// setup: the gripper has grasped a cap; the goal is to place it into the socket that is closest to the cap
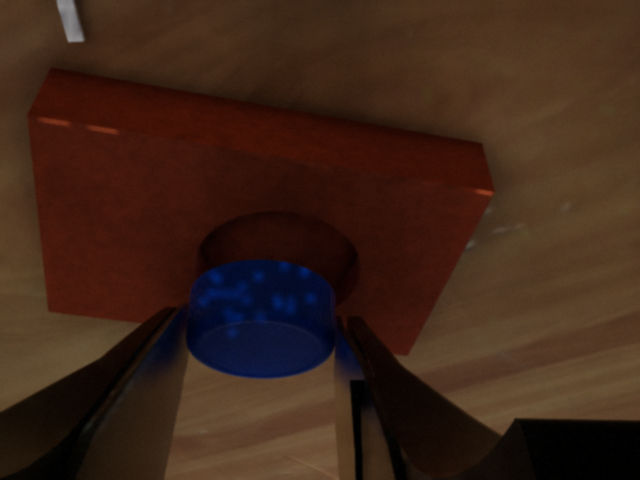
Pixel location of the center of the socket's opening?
(278, 271)
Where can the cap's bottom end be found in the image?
(263, 299)
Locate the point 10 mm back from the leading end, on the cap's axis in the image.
(261, 341)
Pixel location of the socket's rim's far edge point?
(274, 321)
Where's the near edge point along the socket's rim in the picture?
(282, 211)
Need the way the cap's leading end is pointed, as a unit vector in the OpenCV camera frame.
[-0.01, -0.81, 0.58]
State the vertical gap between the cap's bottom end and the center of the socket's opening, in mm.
8.3
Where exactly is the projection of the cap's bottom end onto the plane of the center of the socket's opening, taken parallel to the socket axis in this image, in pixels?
(265, 269)
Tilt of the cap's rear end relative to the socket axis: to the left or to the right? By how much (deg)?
1 degree right
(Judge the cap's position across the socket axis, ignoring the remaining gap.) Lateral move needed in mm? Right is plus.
2.9 mm
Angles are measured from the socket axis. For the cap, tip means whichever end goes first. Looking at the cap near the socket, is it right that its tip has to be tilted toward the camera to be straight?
No
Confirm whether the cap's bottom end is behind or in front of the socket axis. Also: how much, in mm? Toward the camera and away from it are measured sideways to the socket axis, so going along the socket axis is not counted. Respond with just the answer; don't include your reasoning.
0.2 mm in front
